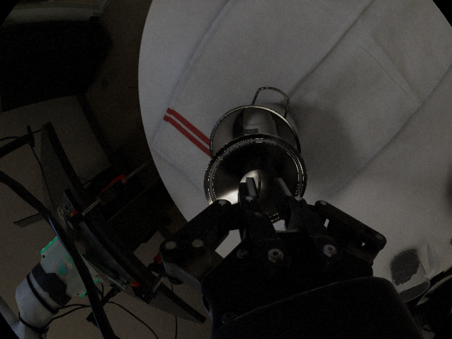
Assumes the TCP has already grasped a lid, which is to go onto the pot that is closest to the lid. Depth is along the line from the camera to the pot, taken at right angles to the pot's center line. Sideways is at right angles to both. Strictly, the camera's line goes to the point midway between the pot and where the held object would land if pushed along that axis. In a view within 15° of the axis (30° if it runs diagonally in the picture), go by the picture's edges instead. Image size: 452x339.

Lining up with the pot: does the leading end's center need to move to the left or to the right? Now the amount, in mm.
18.2 mm left
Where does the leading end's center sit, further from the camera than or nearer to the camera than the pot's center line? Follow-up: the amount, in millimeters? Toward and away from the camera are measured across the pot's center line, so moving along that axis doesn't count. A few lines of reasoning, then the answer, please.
Leading end at [256, 184], pot at [252, 153]
Gap along the axis ≈ 20.4 mm
Pushed straight on, it lands at [261, 175]
Its miss has a component of 15.4 px further from the camera
Scale that way ≈ 0.87 px/mm
Offset = 15.4 / 0.87 = 17.7 mm
Answer: 17.7 mm further
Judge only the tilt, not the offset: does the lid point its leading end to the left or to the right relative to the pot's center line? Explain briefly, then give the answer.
Leading end at [256, 184]
10 mm back along its center line: [258, 190]
If it were straight, that would be at [254, 190]
The difference has a component of 3.2 px to the right
At about 1.1 px/mm, that's 3.2 / 1.1 = 2.9 mm
Its tail end leans asin(2.9 / 10) = 17° that way, so its leading end points to the left
Answer: Left
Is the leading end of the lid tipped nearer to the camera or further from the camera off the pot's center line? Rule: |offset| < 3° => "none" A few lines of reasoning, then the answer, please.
Leading end at [256, 184]
10 mm back along its center line: [258, 190]
If it were straight, that would be at [254, 190]
The difference has a component of 1.9 px nearer to the camera
At about 0.91 px/mm, that's 1.9 / 0.91 = 2.1 mm
Its tail end leans asin(2.1 / 10) = 12° that way, so its leading end points further from the camera
Answer: Further
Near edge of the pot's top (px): [272, 109]
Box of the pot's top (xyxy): [209, 105, 301, 193]
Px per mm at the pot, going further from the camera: 0.9
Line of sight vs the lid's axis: 29°
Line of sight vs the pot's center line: 25°
